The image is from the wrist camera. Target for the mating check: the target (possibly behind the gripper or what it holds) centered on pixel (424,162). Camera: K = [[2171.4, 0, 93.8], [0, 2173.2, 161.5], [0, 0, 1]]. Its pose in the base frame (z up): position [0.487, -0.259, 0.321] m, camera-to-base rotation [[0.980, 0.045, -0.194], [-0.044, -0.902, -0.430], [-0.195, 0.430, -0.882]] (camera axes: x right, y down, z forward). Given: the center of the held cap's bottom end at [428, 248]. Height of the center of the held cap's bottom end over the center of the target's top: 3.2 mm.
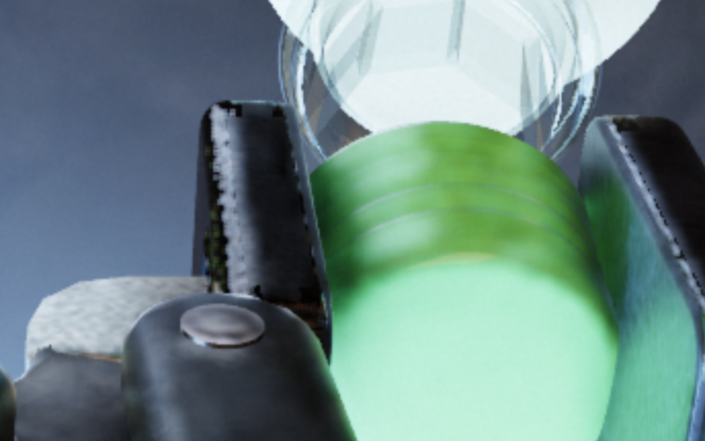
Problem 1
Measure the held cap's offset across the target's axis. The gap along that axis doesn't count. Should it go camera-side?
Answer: Yes.
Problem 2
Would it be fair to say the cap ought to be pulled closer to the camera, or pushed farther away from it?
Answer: pulled
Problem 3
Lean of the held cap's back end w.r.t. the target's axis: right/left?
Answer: Right
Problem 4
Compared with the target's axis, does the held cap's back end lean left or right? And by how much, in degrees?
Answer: Right, 10°
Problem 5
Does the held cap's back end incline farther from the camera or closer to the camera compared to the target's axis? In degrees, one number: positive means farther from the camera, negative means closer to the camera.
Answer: +7
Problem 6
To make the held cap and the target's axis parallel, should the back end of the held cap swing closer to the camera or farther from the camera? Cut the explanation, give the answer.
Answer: Closer
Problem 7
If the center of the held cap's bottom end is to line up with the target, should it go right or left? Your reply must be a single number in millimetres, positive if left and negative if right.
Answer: +1.3
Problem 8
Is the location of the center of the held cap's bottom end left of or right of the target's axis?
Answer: Right
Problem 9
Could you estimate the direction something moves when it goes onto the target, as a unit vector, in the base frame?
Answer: [0.00, 0.00, -1.00]
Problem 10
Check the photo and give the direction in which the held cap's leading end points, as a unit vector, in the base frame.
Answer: [-0.17, 0.14, -0.98]
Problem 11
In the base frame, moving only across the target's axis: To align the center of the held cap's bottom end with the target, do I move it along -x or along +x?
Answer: -x
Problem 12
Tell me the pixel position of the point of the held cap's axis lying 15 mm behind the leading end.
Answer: [450, 367]
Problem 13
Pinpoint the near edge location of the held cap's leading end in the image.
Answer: [450, 113]
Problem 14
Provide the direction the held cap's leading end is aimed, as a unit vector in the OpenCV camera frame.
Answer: [0.02, -0.55, 0.83]
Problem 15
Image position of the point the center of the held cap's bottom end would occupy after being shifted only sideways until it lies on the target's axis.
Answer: [421, 179]
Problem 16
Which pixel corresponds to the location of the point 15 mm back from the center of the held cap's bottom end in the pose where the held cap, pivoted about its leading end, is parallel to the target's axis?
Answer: [416, 343]
